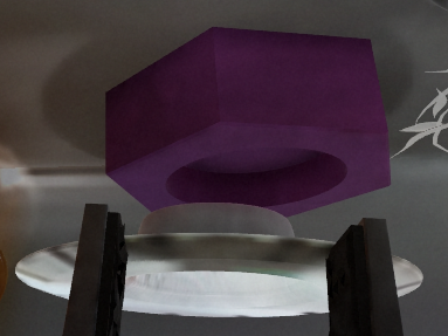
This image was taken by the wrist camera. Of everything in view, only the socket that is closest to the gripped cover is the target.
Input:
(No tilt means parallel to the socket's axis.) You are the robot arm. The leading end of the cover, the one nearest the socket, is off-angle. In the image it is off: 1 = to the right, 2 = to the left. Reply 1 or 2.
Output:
1

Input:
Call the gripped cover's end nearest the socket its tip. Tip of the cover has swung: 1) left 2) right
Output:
2

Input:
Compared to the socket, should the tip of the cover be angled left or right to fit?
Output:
Left.

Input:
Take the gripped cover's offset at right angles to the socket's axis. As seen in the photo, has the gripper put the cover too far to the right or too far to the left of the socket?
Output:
It has put it too far to the left.

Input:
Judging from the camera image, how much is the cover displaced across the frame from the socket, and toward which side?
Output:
12.0 mm toward the left
